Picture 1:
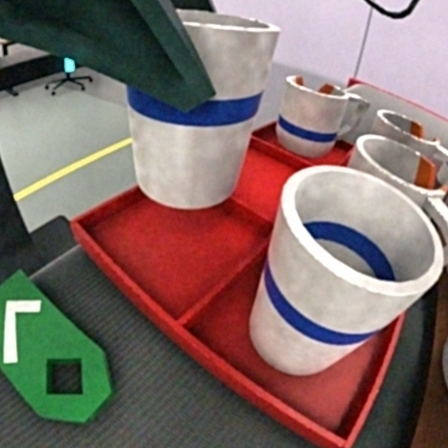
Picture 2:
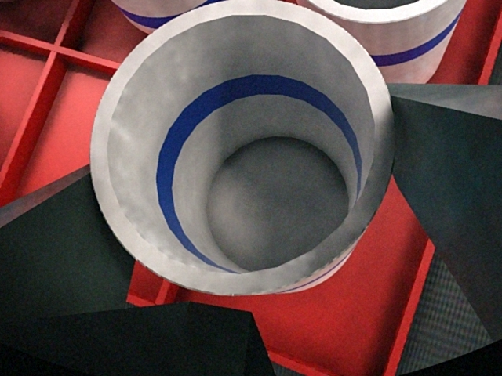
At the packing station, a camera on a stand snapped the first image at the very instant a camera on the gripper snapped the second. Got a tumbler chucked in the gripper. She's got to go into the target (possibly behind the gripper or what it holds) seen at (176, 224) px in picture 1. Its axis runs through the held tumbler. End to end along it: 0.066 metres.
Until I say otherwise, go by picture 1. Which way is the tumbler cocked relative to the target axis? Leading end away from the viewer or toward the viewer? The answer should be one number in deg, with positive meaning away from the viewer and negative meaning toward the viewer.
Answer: +3.4

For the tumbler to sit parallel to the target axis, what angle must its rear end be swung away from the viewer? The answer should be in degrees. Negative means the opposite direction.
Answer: +3.4

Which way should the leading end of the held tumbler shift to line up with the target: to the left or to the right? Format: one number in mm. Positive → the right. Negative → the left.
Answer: -4.0

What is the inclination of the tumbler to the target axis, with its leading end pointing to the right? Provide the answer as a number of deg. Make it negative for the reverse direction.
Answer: -0.8

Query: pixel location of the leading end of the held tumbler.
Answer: (187, 174)

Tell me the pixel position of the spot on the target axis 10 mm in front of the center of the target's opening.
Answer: (177, 209)

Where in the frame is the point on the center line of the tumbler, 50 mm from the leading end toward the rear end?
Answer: (197, 60)

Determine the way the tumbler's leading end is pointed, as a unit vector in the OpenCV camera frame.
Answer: [-0.13, 0.74, 0.66]

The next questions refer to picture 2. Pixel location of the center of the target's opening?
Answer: (302, 237)

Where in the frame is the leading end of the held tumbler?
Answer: (281, 213)

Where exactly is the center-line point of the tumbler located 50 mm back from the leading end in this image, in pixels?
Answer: (251, 163)

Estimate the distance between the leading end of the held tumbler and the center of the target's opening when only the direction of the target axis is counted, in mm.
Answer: 30.2 mm

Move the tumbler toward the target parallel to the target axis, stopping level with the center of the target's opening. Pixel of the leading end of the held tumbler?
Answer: (296, 227)

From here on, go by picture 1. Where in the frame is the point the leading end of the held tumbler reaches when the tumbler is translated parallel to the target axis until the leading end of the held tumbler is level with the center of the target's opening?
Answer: (184, 224)
